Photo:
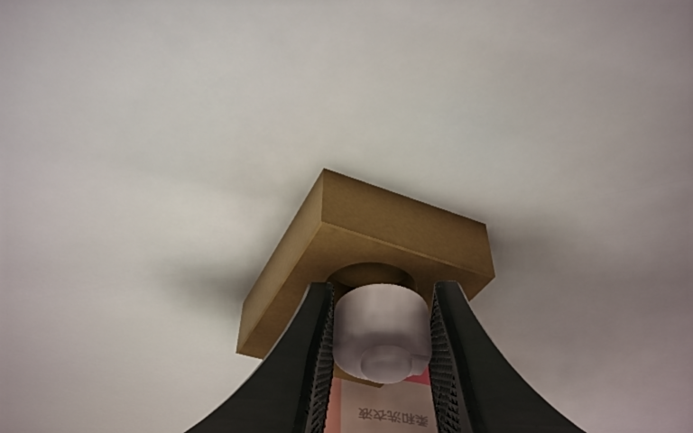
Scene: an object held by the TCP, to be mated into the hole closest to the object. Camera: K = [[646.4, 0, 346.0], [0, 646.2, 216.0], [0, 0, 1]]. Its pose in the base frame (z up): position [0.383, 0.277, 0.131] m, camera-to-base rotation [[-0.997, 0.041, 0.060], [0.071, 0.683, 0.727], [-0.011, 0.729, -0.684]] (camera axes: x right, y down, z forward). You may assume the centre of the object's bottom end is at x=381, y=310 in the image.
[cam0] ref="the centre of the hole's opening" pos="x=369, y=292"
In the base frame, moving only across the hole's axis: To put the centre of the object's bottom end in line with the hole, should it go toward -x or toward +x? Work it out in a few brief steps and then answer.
Move to the right ≈ -3.0 mm, along [-1.00, 0.02, 0.00]
Move further from the camera ≈ 4.5 mm, along [0.02, 1.00, 0.00]
x: -3.0 × -1.0 + 4.5 × 0.02 = 3.1 mm
Answer: +x

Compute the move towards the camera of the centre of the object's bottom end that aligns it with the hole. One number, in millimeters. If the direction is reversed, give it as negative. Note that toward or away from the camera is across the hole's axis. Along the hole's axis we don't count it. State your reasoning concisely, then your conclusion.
Leading end at x=381, y=310, hole at x=369, y=292
Gap along the axis ≈ 9.5 mm
Pushed straight in, it lands at x=380, y=282
Its miss has a component of 9.6 px nearer to the camera
Scale that way ≈ 2.15 px/mm
Offset = 9.6 / 2.15 = 4.5 mm
Answer: -4.5

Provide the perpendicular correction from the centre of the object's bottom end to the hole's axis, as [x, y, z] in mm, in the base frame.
[3.1, 4.4, 0.0]

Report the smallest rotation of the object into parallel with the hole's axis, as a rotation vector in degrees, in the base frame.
[0, 0, 0]
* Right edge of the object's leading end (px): x=428, y=310
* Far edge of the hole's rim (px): x=370, y=319
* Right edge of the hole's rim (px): x=417, y=291
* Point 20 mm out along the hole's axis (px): x=370, y=353
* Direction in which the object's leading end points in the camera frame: [0.02, -0.73, 0.69]
